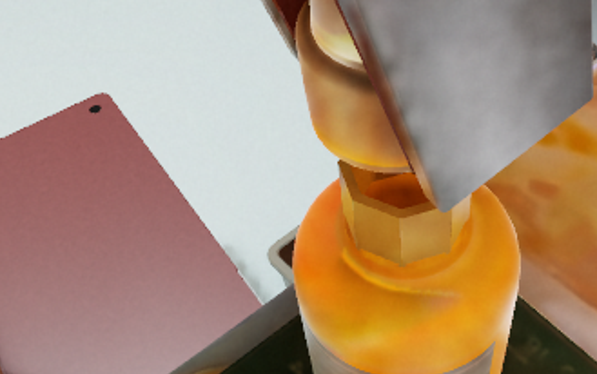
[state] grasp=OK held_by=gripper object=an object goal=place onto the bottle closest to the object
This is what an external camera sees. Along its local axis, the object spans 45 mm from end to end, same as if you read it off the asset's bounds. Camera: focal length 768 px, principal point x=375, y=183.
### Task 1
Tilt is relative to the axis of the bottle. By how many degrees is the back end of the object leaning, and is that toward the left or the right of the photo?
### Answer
3°, toward the left.
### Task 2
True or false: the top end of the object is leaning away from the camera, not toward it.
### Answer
False
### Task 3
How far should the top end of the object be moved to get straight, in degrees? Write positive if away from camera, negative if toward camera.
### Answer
+3°
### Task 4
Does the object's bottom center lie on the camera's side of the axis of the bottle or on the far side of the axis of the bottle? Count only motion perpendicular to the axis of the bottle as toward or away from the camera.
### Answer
Far side
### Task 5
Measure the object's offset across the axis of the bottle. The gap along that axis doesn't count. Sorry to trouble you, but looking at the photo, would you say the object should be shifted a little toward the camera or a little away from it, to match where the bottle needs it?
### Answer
toward
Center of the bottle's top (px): x=404, y=164
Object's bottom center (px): x=398, y=104
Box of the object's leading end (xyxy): [311, 42, 488, 174]
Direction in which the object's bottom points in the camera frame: [0.10, 0.60, 0.80]
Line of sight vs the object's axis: 43°
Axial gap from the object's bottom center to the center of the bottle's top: 7.3 mm
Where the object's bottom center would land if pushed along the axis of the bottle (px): x=399, y=142
